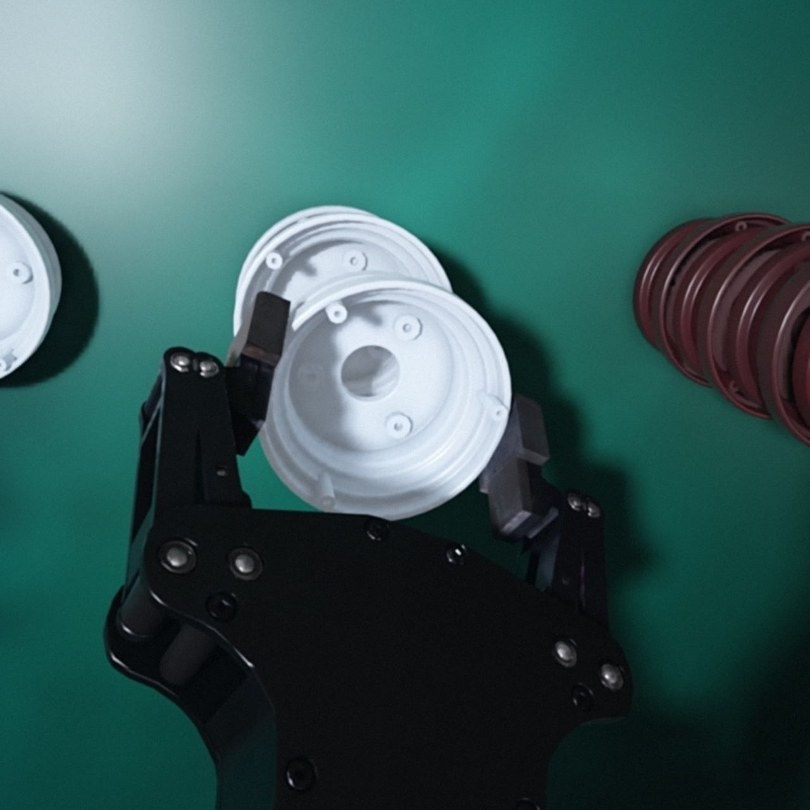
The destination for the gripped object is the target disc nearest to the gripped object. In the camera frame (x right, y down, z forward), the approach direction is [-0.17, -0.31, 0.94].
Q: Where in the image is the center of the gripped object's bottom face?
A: (368, 369)

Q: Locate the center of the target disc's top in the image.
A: (348, 328)

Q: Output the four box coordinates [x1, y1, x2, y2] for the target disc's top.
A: [233, 213, 457, 434]

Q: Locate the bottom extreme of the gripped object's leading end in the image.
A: (369, 460)

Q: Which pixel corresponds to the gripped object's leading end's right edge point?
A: (465, 364)

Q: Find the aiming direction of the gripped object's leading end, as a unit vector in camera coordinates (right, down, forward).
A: [-0.20, -0.37, 0.91]

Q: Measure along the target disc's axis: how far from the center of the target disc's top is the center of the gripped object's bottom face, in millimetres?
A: Can't tell exactly when looking along the axis: probably 0 to 18 mm. A side view would help.

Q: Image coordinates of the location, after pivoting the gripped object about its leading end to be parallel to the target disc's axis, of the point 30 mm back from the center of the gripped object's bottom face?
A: (385, 404)

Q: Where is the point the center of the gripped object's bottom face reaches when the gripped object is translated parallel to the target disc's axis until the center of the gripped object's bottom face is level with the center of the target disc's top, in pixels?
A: (365, 362)

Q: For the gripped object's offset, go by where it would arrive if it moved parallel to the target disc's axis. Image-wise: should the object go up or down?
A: Up

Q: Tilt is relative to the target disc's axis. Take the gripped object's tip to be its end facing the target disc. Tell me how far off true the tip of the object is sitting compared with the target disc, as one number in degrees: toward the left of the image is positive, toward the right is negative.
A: 2°

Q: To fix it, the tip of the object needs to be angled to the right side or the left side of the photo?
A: It needs to be angled to the right side.
